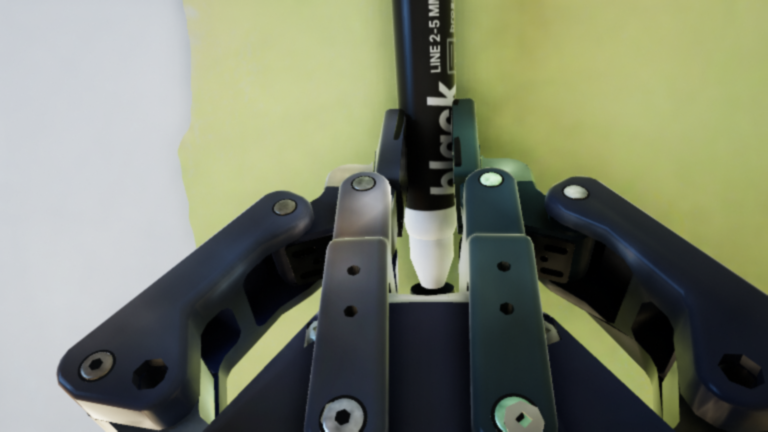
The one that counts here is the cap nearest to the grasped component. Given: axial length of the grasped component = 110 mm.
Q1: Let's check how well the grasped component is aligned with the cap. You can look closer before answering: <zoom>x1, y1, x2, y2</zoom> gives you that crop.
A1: <zoom>340, 160, 510, 330</zoom>
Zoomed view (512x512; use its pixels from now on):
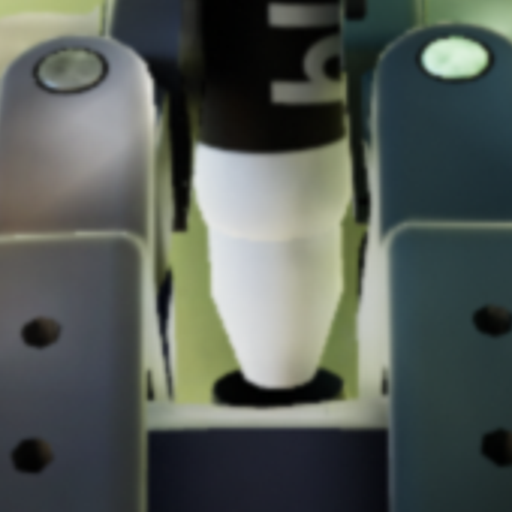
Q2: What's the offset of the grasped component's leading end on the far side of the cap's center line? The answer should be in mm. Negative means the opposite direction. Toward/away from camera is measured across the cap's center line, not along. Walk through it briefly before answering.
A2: Leading end at (279, 372), cap at (277, 388)
Gap along the axis ≈ 1.3 mm
Pushed straight in, it lands at (280, 383)
Its miss has a component of 5.2 px farther from the camera
Scale that way ≈ 3.22 px/mm
Offset = 5.2 / 3.22 = 1.6 mm
Final answer: +1.6
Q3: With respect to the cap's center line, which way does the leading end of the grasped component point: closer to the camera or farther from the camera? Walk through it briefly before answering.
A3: If it were straight, the grasped component would be seen about 69° from end-on
It's seen about 65° from end-on
Its rear end leans 69 - 65 = 4° closer to the camera, so its leading end points farther from the camera
Final answer: Farther
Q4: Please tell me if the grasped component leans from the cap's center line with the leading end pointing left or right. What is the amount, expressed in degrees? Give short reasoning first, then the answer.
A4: Leading end at (279, 372)
30 mm back along its center line: (270, 117)
If it were straight, that would be at (266, 112)
The difference has a component of 4.1 px right
At about 9.3 px/mm, that's 4.1 / 9.3 = 0.4 mm
Its rear end leans asin(0.4 / 30) = 1° that way, so its leading end points left
Final answer: Left, 1 degree
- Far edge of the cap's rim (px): (276, 365)
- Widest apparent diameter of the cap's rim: 130 px
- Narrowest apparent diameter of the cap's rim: 48 px
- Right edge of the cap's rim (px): (343, 386)
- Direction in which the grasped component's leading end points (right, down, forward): [0.06, 0.95, 0.30]
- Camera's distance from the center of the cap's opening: 16.7 cm
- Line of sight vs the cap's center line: 69 degrees
